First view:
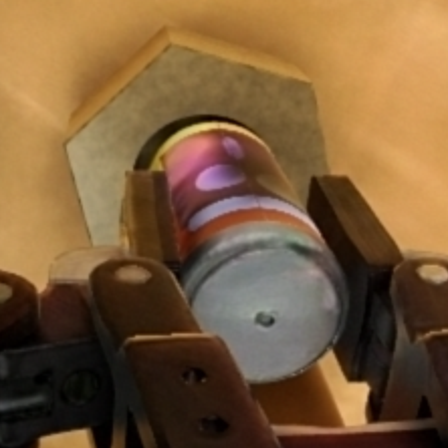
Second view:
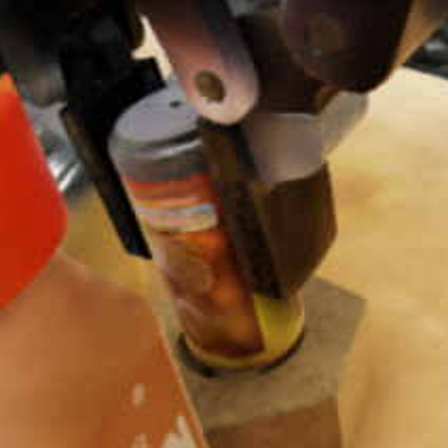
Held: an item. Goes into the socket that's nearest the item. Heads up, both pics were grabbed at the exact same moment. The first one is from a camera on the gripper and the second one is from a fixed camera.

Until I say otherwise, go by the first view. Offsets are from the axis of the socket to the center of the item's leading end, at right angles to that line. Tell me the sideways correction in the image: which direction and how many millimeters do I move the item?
Left, 1.7 mm

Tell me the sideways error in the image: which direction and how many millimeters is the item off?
Right, 1.7 mm

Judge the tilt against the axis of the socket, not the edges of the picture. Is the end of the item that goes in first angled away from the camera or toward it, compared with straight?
toward

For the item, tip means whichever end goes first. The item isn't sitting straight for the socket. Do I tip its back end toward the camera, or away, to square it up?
Toward
